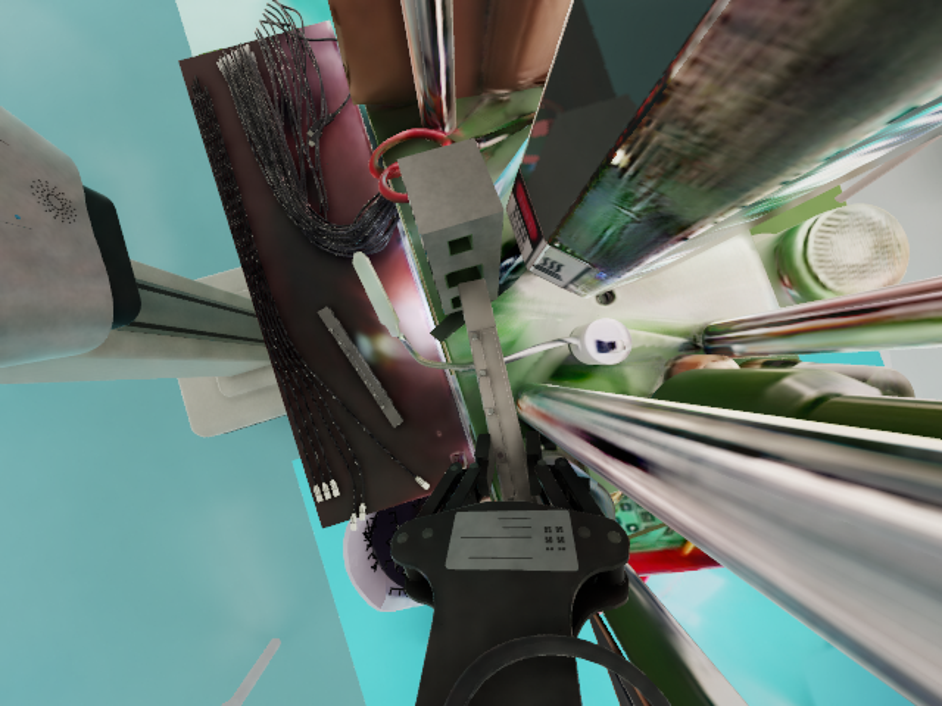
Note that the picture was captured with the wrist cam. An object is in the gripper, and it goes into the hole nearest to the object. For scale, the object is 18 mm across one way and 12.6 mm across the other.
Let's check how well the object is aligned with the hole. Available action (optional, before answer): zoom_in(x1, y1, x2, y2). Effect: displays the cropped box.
zoom_in(400, 210, 570, 380)
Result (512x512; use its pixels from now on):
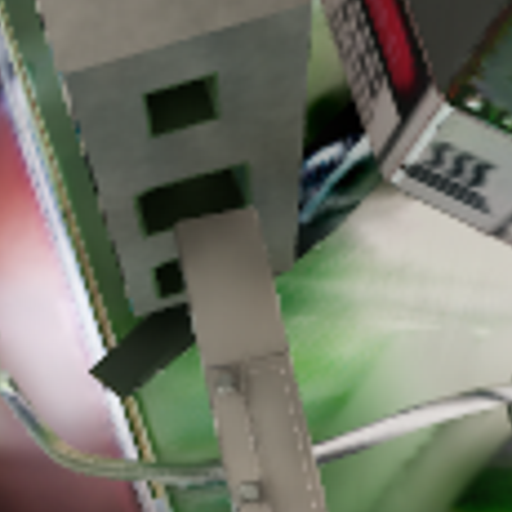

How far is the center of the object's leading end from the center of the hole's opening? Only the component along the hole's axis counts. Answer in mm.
7.1 mm

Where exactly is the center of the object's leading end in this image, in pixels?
[214, 224]

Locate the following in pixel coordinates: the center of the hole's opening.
[194, 200]

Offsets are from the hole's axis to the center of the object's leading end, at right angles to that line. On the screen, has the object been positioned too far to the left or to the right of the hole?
It has been positioned too far to the right.

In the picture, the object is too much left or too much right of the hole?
Too much right

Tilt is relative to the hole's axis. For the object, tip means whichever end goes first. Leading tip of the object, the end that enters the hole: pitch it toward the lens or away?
Away

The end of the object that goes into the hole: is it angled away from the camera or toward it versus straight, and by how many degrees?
Toward the camera, 4°

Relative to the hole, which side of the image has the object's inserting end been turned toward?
Right

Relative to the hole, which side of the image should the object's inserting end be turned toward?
Left

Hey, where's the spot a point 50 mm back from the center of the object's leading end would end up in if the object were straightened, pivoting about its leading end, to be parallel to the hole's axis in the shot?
[288, 435]

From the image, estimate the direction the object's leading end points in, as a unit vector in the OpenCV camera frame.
[-0.20, -0.96, 0.21]

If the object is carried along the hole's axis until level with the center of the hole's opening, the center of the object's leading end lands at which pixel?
[205, 196]

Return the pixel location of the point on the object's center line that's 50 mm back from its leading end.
[264, 446]
